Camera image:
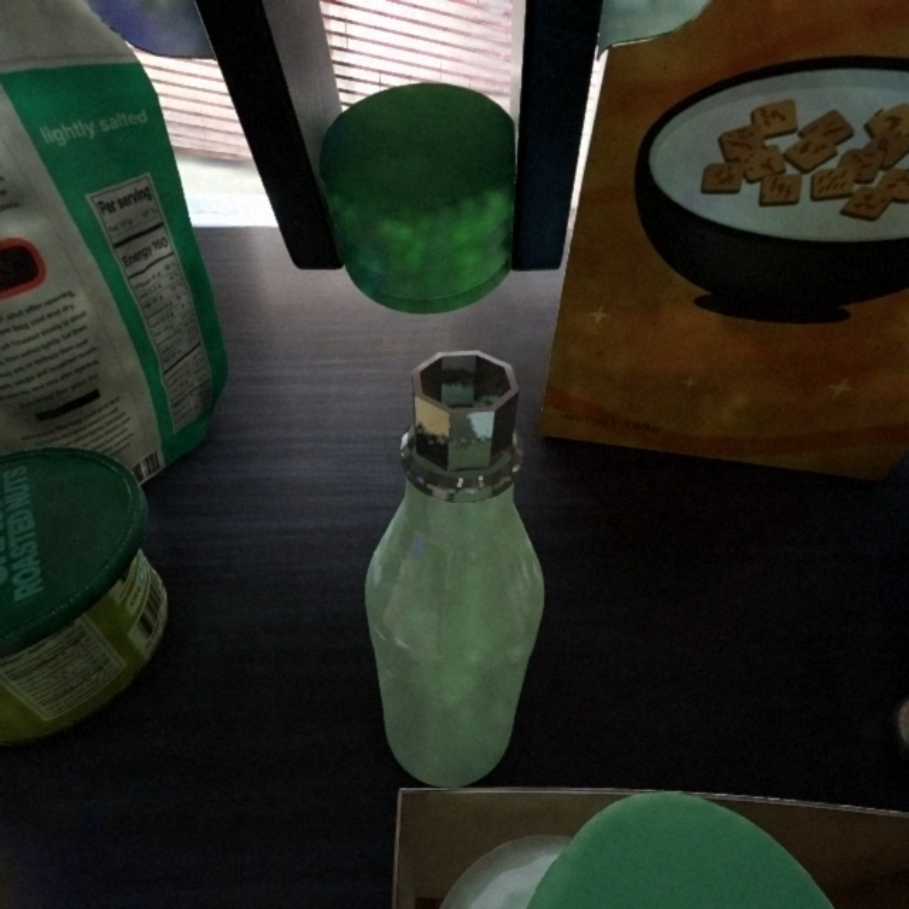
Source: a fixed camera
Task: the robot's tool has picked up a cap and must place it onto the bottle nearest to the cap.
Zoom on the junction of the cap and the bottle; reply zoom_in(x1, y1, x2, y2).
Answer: zoom_in(220, 0, 730, 510)
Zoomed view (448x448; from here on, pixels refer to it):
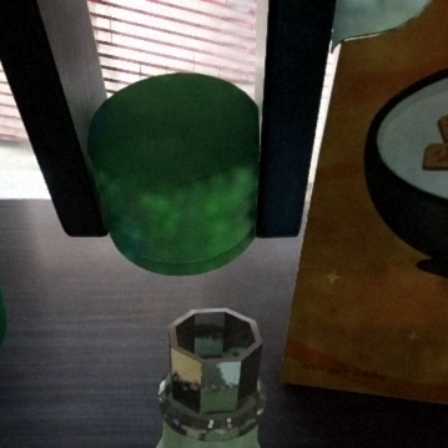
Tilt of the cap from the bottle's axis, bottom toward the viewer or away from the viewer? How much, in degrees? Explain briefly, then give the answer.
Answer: If it were straight, the cap would be seen about 66° from end-on
It's seen about 46° from end-on
Its upper end leans 66 - 46 = 20° toward the viewer, so its bottom points away from the viewer
Answer: 20 degrees away
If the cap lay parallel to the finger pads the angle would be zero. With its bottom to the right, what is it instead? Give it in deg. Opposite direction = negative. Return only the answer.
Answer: 1
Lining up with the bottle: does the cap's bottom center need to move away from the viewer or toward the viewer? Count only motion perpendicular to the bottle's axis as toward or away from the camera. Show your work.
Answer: Bottom at (186,222), bottle at (215,333)
Gap along the axis ≈ 25.9 mm
Pushed straight on, it lands at (186,343)
Its miss has a component of 10.4 px toward the viewer
Scale that way ≈ 2.87 px/mm
Offset = 10.4 / 2.87 = 3.6 mm
Answer: away
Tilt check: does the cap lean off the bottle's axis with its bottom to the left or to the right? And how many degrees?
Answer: 5 degrees right
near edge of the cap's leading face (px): (186,282)
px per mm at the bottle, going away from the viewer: 2.8
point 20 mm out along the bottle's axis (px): (219,246)
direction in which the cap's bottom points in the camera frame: [0.06, 0.43, 0.90]
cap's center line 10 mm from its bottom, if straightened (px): (186,161)
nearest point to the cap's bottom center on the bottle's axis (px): (220,214)
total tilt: 21 degrees
